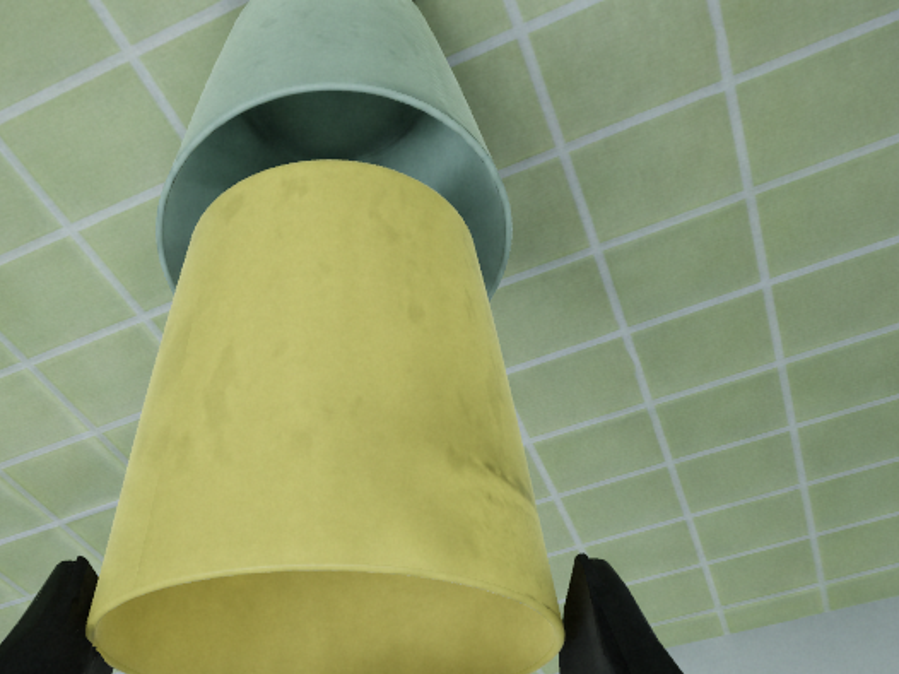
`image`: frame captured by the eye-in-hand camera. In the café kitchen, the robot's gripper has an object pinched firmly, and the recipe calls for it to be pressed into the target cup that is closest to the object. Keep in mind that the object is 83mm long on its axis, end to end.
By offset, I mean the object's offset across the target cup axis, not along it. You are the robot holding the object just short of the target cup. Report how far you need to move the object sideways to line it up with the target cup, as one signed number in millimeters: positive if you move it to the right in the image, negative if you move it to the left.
+0.7 mm

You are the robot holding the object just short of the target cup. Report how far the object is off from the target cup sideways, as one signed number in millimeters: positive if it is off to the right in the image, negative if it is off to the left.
-0.7 mm

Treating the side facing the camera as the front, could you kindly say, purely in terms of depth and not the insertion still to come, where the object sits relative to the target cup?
In front of it

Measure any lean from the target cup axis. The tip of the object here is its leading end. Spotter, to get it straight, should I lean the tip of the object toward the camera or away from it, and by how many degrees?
Away from the camera, 13.6°

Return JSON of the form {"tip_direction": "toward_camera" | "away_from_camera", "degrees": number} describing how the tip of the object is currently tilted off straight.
{"tip_direction": "toward_camera", "degrees": 13.6}
